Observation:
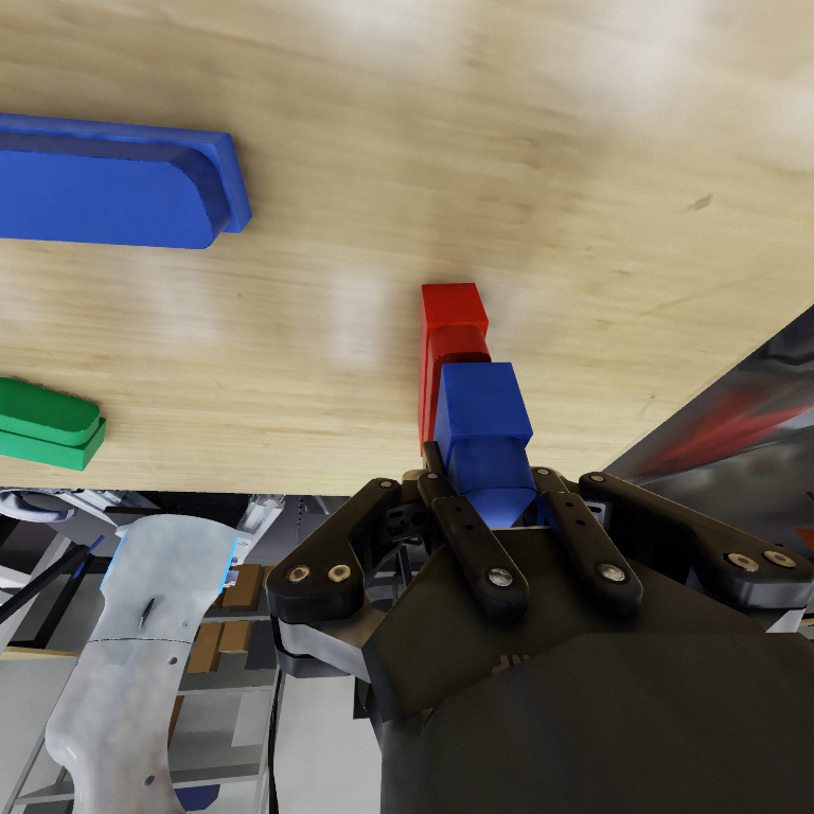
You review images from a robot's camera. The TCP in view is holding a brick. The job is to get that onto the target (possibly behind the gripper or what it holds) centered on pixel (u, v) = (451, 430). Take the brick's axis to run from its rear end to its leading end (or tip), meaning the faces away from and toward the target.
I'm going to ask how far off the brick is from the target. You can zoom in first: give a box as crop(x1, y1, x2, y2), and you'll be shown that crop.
crop(350, 310, 580, 540)
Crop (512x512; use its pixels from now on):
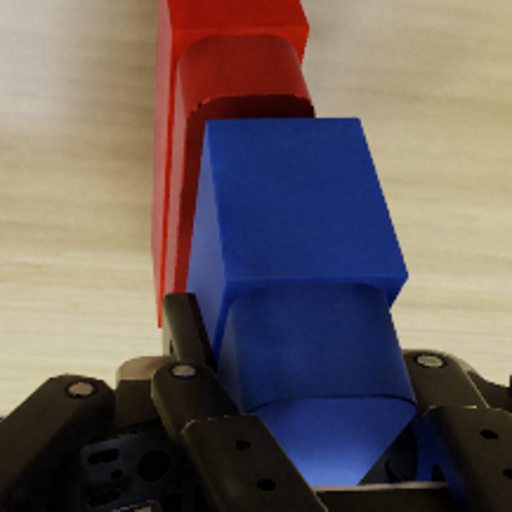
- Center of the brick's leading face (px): [243, 285]
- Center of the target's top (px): [226, 270]
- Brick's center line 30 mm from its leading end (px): [258, 389]
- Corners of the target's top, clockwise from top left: [186, 95], [325, 90], [250, 375], [165, 378]
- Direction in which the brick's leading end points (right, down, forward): [-0.02, -0.79, 0.61]
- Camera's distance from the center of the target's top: 19.4 cm
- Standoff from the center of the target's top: 4 mm
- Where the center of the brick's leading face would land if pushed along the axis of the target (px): [241, 274]
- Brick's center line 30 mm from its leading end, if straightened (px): [262, 387]

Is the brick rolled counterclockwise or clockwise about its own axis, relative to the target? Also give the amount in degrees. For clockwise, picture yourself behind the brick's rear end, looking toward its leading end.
0°

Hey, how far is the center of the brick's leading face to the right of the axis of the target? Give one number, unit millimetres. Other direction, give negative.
+4

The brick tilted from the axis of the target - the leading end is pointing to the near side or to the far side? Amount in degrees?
Near side, 2°

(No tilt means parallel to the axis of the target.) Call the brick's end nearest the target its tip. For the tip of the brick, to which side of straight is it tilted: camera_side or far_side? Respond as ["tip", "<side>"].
["tip", "camera_side"]

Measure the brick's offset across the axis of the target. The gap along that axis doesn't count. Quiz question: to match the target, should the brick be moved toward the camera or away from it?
Toward it

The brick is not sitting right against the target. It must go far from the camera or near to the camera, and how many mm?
Near to the camera, by 3 mm.
